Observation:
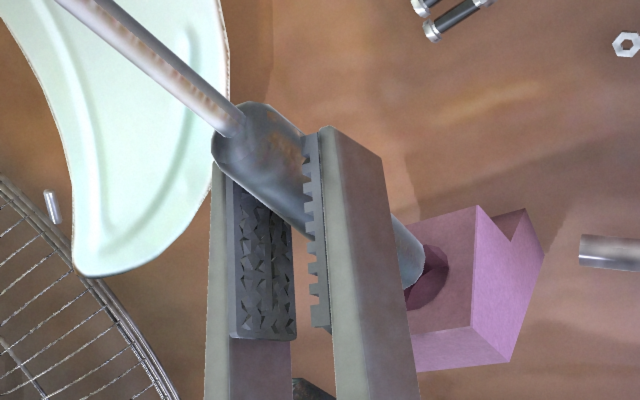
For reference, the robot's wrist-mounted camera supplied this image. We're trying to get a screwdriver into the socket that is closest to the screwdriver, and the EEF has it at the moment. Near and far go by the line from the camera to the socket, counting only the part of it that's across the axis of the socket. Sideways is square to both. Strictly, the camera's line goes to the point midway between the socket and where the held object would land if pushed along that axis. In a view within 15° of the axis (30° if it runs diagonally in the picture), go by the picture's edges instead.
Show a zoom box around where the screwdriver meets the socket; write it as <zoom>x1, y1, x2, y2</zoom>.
<zoom>370, 220, 500, 350</zoom>
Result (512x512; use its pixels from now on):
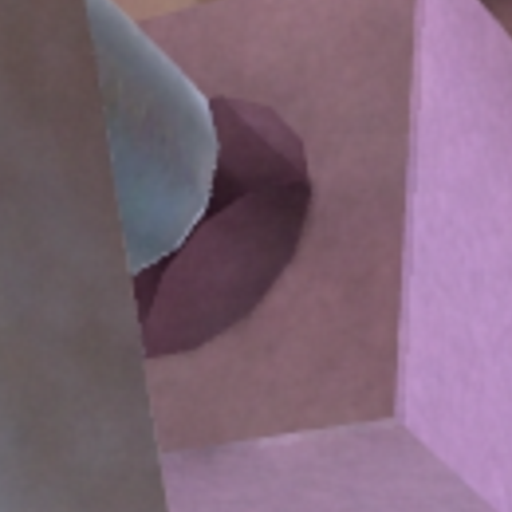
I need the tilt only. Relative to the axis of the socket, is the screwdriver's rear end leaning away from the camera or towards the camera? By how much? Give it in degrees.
towards, 15 degrees
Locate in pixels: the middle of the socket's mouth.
[178, 224]
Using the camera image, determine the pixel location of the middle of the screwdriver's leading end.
[121, 179]
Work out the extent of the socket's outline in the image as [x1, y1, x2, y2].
[54, 96, 312, 359]
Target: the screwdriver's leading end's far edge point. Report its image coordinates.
[53, 118]
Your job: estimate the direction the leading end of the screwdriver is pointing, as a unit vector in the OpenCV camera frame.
[0.52, 0.42, 0.74]
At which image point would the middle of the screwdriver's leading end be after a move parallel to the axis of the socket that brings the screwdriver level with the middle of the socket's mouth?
[178, 231]
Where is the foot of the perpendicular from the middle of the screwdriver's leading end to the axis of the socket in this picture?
[121, 172]
